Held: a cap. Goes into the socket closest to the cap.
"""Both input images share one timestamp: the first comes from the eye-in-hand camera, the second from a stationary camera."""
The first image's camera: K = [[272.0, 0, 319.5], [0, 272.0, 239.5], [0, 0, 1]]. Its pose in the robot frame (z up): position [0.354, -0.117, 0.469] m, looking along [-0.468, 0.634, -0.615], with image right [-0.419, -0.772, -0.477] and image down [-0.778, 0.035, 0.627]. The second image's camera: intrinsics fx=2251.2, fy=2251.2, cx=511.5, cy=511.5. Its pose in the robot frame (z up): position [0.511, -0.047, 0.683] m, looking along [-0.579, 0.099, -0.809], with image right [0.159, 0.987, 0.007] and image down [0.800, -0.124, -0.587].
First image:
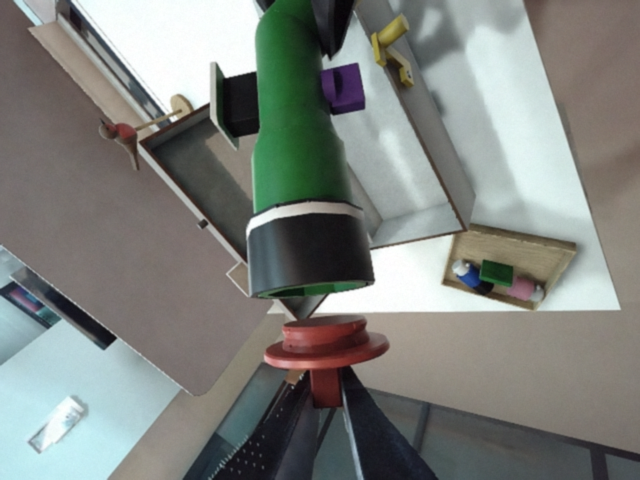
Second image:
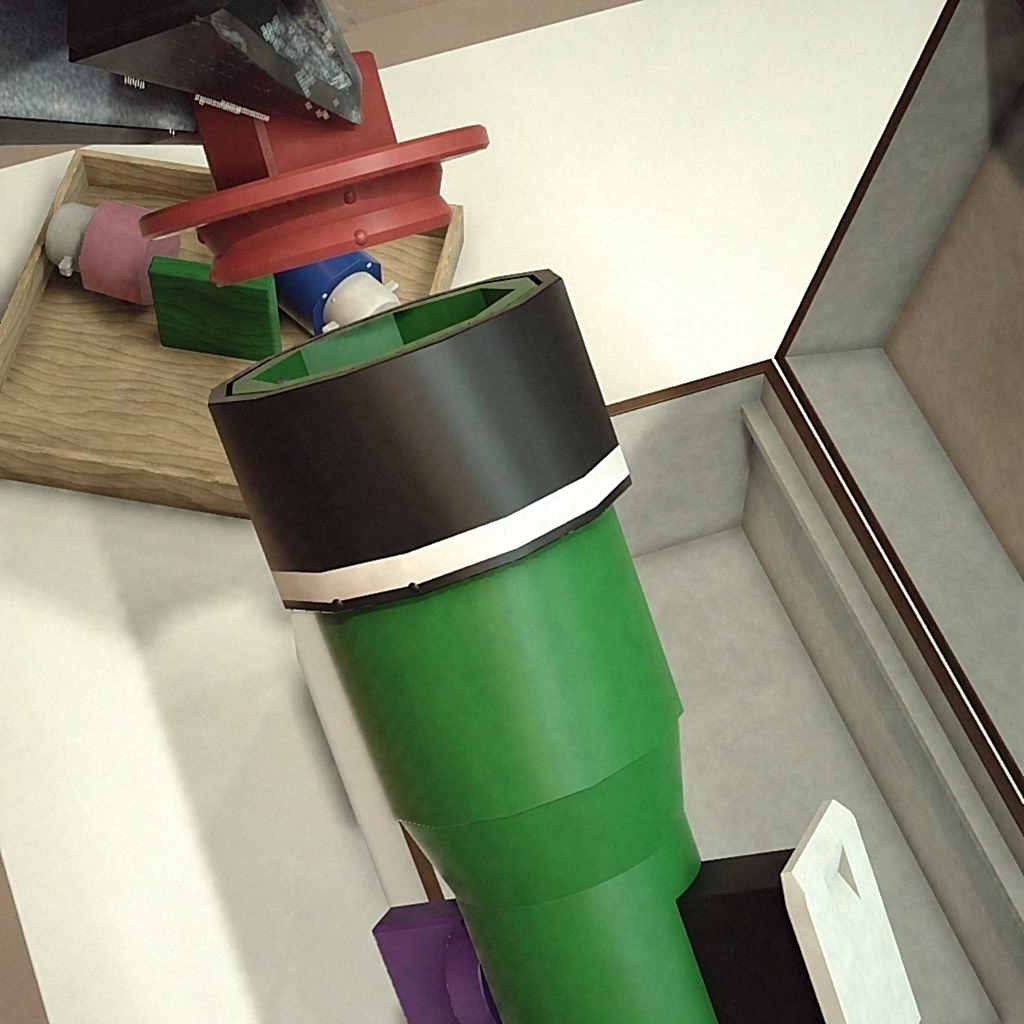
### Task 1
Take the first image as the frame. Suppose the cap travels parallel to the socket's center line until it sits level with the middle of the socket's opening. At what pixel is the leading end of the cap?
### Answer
(320, 290)

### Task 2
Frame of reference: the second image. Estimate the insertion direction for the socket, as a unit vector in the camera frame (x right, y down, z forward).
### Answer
[0.33, 0.92, 0.22]

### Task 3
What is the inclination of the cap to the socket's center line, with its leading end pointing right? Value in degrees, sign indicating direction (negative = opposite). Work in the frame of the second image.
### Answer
-4

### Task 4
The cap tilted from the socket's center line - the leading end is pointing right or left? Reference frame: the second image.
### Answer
left

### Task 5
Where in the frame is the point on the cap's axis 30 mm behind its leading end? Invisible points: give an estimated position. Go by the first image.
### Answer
(330, 387)

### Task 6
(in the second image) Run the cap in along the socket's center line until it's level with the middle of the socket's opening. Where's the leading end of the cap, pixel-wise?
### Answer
(365, 338)

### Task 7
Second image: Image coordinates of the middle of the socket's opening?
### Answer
(383, 333)

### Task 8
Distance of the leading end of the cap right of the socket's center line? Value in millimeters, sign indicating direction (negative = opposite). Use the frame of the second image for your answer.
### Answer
-3.0

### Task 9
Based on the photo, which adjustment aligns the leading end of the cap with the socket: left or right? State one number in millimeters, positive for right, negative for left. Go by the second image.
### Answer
3.0

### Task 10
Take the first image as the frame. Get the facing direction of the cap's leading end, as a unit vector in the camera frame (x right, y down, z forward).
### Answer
[-0.10, -0.98, 0.17]

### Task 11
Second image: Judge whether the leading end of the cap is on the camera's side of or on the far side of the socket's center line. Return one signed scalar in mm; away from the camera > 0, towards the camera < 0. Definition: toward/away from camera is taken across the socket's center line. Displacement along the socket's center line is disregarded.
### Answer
2.2

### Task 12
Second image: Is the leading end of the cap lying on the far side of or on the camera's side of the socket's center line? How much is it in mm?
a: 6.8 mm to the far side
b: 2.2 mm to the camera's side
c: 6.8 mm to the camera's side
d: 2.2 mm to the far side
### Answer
d

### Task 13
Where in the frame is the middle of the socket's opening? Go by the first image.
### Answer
(313, 291)

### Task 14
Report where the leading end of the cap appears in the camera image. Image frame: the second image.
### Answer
(335, 255)

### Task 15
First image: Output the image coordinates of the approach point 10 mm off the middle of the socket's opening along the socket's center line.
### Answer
(315, 311)

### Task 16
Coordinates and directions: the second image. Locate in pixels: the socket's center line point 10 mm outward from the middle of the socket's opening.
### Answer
(362, 275)

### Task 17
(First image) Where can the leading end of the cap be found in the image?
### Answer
(324, 320)

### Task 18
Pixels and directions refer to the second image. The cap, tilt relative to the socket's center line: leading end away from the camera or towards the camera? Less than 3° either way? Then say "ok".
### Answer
towards

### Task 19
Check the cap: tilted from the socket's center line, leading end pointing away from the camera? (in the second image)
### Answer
no
